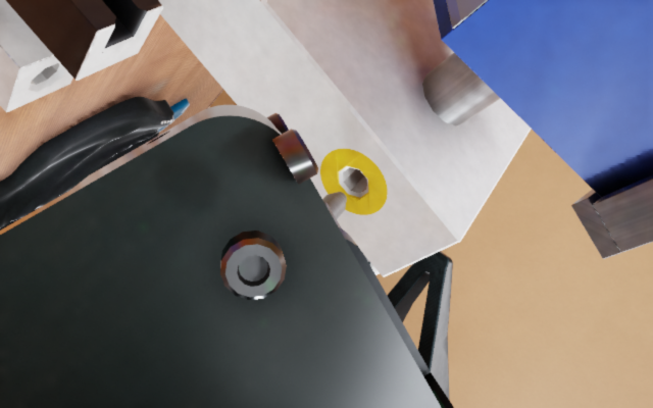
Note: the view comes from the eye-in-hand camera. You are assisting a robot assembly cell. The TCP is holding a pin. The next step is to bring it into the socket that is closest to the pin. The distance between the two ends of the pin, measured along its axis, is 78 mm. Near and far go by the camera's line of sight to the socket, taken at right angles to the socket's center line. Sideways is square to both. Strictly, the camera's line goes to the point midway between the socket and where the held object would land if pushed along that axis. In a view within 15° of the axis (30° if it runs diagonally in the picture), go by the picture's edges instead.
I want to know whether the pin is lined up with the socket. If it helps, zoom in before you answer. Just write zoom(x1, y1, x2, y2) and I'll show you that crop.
zoom(290, 130, 400, 240)
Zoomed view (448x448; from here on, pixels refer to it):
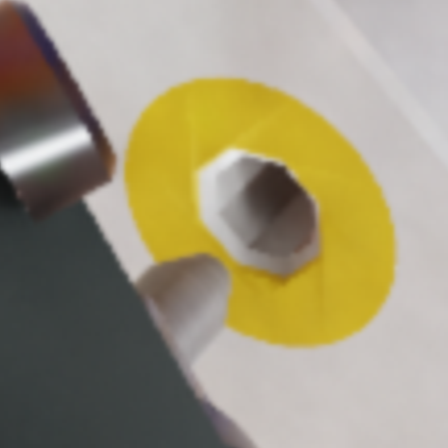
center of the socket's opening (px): [257, 215]
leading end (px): [210, 273]
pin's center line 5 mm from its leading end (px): [180, 305]
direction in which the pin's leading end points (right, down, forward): [0.49, -0.52, 0.70]
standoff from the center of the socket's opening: 8.7 mm
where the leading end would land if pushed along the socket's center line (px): [262, 219]
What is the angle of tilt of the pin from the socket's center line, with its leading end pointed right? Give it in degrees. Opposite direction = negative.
-1
